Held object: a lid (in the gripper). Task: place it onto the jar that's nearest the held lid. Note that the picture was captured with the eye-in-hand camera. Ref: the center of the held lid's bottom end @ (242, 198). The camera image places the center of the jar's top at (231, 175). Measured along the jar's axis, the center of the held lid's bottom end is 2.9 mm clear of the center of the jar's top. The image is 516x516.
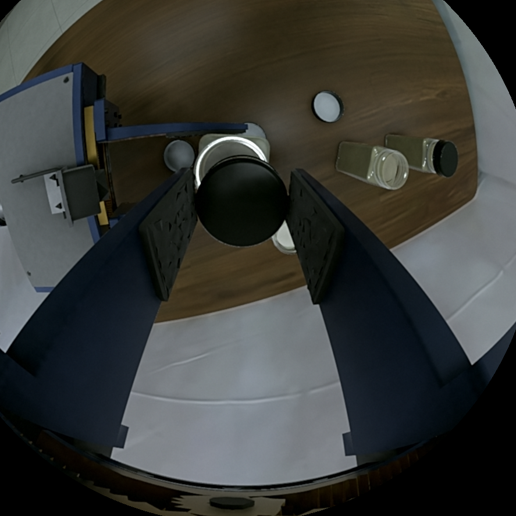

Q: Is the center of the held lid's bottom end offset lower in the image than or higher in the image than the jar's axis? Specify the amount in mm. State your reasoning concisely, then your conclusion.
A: Leading end at (242, 198), jar at (231, 175)
Gap along the axis ≈ 2.9 mm
Pushed straight on, it lands at (242, 196)
Its miss has a component of 20.9 px down in the image
Scale that way ≈ 2.02 px/mm
Offset = 20.9 / 2.02 = 10.3 mm
Answer: 10.3 mm lower
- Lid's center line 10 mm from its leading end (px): (242, 204)
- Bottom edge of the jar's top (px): (231, 211)
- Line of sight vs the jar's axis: 10°
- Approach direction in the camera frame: [0.05, -0.36, 0.93]
